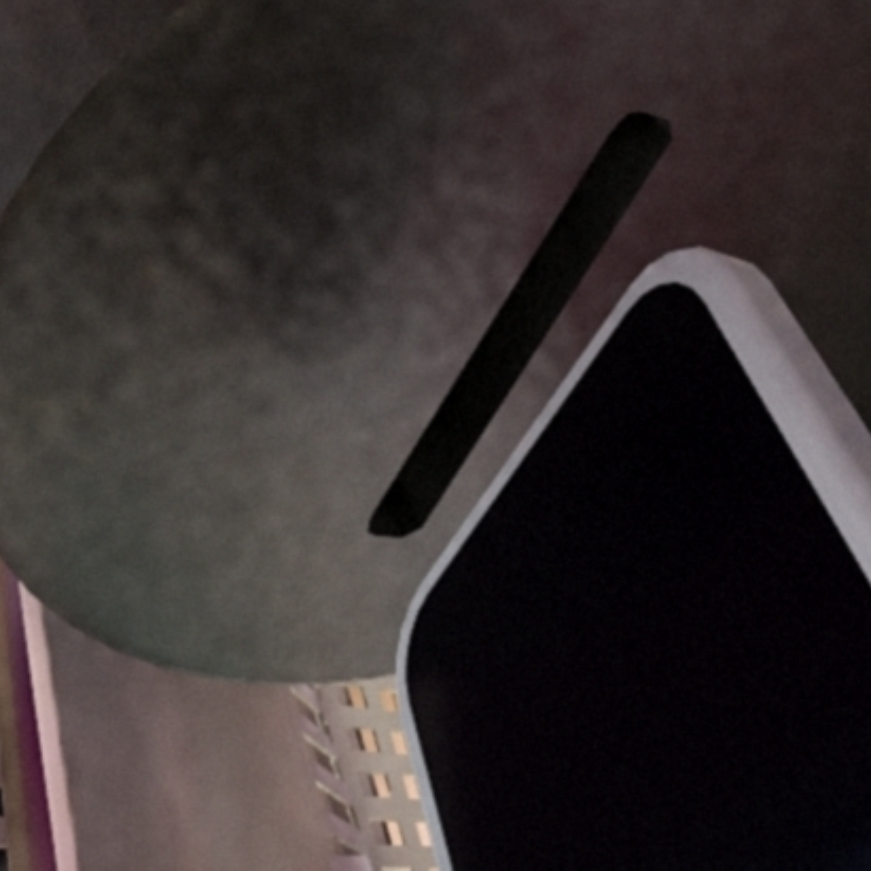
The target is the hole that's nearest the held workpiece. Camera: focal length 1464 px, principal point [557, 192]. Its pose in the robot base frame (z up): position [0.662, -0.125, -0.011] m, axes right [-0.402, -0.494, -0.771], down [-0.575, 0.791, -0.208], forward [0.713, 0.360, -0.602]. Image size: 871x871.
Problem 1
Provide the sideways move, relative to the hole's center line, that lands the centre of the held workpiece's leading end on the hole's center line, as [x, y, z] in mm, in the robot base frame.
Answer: [0.0, 1.0, -6.6]
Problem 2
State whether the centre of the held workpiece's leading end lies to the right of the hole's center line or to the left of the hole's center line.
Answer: Left
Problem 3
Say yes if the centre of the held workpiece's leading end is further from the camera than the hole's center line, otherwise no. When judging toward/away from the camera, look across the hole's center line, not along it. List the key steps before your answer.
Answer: Leading end at [542, 443], hole at [511, 340]
Gap along the axis ≈ 23.1 mm
Pushed straight in, it lands at [477, 328]
Its miss has a component of 27.6 px nearer to the camera
Scale that way ≈ 4.75 px/mm
Offset = 27.6 / 4.75 = 5.8 mm
=> No
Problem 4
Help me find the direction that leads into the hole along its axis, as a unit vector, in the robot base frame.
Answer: [1.00, 0.00, 0.00]
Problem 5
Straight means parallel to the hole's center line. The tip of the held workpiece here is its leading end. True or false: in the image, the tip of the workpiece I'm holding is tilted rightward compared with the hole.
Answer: True
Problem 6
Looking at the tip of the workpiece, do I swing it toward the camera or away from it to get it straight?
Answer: Toward
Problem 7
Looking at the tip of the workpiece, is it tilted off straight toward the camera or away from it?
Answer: Away
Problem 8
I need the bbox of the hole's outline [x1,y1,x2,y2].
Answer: [374, 115, 667, 536]
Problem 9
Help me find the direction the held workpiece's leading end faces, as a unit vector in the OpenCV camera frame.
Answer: [-0.29, -0.57, 0.76]
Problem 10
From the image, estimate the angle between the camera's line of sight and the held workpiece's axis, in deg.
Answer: 49 degrees
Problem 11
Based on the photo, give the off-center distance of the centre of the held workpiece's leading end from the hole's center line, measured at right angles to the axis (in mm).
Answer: 6.7 mm
